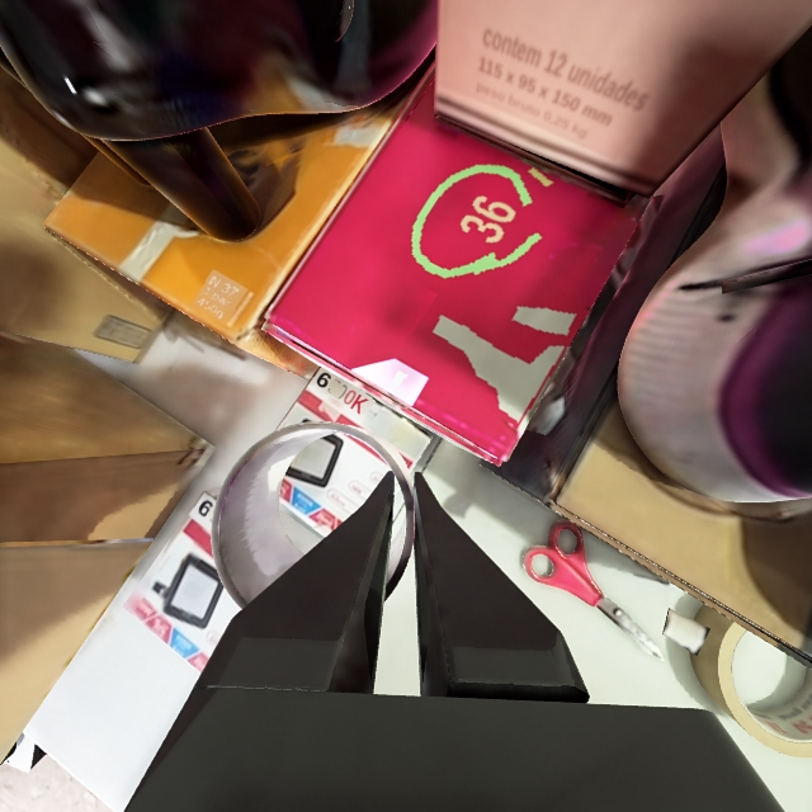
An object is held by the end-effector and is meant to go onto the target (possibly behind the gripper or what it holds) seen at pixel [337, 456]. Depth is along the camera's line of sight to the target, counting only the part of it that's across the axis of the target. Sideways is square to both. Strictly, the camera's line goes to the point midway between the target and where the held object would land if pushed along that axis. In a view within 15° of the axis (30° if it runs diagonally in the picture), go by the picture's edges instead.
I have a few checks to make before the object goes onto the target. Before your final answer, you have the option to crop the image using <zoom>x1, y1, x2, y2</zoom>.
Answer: <zoom>120, 280, 580, 740</zoom>
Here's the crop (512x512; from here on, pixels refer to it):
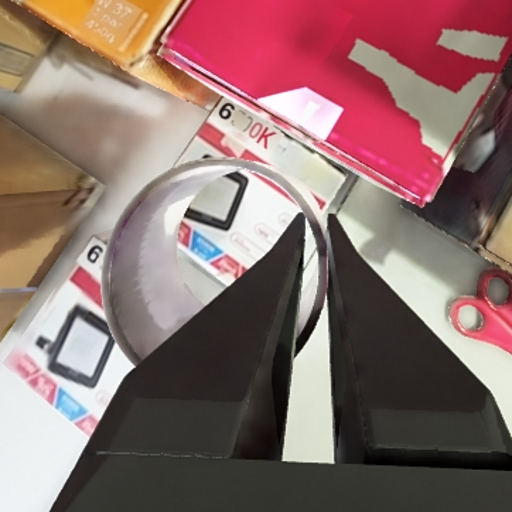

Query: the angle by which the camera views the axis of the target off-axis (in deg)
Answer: 19

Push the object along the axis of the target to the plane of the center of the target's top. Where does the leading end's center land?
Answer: (267, 223)

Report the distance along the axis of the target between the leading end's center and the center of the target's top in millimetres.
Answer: Hard to tell at this size: roughly 26 to 46 mm. A closer look would settle it.

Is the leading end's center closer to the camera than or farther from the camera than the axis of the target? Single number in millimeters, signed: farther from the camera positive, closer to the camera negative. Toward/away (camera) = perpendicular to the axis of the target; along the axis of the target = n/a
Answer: -7.8

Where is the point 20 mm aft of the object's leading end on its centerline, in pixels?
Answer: (236, 251)

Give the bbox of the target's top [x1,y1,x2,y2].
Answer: [134, 91, 349, 312]

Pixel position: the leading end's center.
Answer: (248, 240)

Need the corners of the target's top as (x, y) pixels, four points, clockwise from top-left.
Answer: (223, 91), (349, 173), (261, 312), (134, 219)

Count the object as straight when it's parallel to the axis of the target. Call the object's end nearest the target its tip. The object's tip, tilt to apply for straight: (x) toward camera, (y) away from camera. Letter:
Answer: x

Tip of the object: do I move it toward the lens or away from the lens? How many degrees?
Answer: Toward the lens, 2°
